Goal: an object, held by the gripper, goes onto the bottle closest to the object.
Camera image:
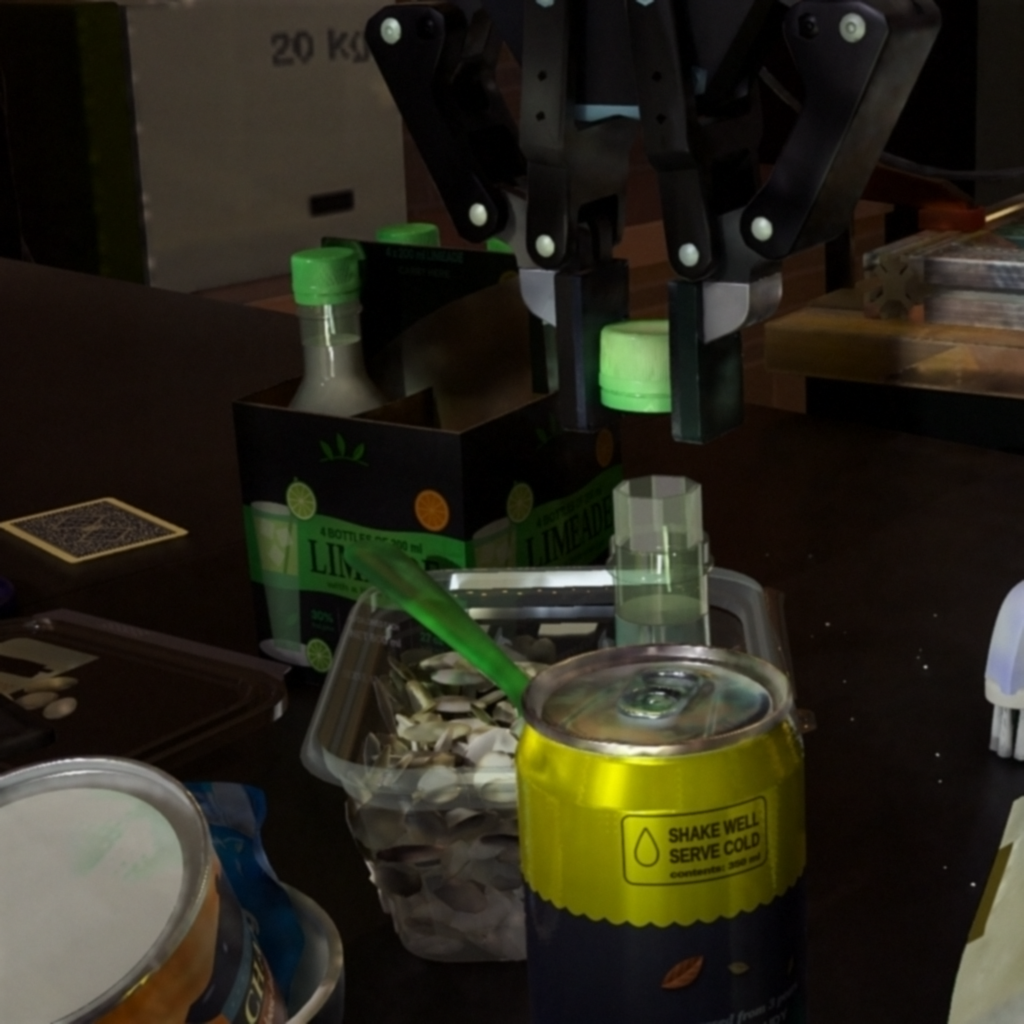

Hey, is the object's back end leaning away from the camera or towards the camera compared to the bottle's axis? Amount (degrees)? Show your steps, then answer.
If it were straight, the object would be seen about 76° from end-on
It's seen about 79° from end-on
Its back end leans 79 - 76 = 3° away from the camera, so its leading end points towards the camera
Answer: away, 3 degrees
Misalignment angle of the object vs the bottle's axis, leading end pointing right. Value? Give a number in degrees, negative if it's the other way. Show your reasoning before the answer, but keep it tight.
Leading end at (654, 402)
10 mm back along its center line: (654, 360)
If it were straight, that would be at (652, 360)
The difference has a component of 2.1 px right
At about 4.3 px/mm, that's 2.1 / 4.3 = 0.5 mm
Its back end leans asin(0.5 / 10) = 3° that way, so its leading end points left
Answer: -3
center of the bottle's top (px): (656, 487)
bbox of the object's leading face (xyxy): [600, 391, 707, 412]
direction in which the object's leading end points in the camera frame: [0.01, 0.97, 0.25]
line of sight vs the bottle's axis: 73 degrees
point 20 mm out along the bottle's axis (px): (653, 405)
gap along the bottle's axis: 20.7 mm
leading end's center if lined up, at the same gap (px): (653, 402)
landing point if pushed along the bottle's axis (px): (657, 486)
